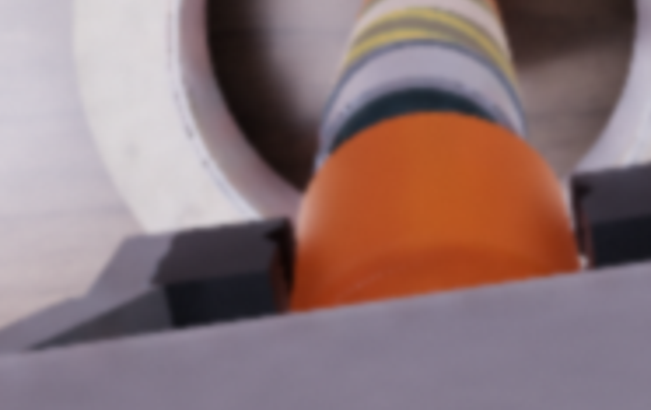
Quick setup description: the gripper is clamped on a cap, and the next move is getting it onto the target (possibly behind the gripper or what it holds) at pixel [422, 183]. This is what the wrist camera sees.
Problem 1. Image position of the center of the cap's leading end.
[434, 233]
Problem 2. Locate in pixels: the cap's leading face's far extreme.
[428, 344]
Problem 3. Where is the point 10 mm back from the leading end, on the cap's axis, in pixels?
[438, 290]
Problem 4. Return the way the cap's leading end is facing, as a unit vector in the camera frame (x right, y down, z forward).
[-0.08, -0.49, 0.87]
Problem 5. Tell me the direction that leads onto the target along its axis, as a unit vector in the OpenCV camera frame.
[-0.04, -0.30, 0.95]
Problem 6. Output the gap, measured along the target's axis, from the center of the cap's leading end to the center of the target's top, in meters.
0.019 m
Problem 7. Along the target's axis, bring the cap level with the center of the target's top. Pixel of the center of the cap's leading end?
[435, 178]
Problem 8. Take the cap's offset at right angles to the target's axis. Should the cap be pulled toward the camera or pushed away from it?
pushed
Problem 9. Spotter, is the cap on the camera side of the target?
Yes
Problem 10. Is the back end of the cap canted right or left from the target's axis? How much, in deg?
right, 3.0°
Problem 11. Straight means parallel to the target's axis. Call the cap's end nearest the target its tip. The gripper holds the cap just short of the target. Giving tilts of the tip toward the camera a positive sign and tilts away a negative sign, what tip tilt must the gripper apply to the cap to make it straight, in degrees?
-12.0°
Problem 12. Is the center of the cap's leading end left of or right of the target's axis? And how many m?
right, 0.001 m
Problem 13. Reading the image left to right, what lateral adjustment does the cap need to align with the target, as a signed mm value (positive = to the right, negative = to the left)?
-1 mm
